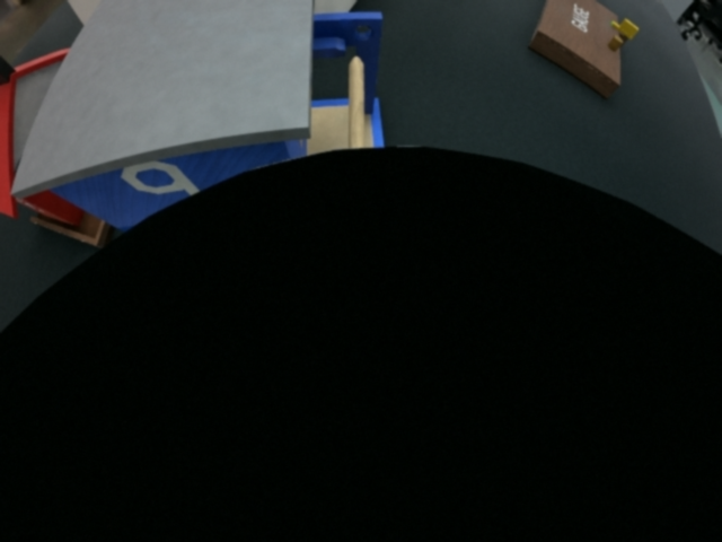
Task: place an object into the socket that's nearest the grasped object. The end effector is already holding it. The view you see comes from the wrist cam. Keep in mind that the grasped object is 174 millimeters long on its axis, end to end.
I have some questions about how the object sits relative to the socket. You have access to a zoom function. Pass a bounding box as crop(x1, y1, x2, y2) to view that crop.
crop(290, 10, 410, 130)
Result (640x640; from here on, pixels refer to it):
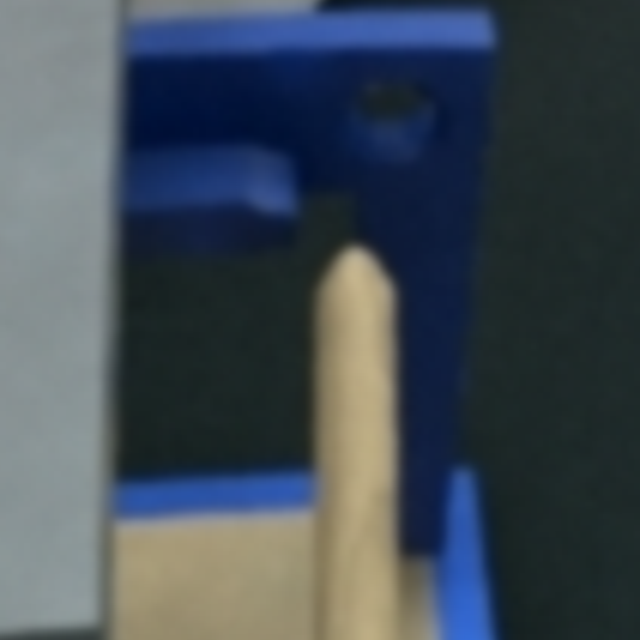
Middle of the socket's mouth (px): (393, 122)
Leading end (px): (355, 256)
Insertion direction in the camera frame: [-0.06, -0.98, 0.18]
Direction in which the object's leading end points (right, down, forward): [0.00, -1.00, 0.00]
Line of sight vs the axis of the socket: 38 degrees
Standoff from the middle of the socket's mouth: 21.9 mm
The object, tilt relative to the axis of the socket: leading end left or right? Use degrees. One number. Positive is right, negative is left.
4
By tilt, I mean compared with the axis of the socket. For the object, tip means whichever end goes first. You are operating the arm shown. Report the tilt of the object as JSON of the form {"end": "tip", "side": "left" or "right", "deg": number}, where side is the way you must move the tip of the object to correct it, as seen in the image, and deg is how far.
{"end": "tip", "side": "left", "deg": 4}
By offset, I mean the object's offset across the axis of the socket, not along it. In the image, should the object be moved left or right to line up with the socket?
Right
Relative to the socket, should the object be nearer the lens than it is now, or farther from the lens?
Nearer
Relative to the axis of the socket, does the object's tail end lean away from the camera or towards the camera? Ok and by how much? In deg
10 degrees away
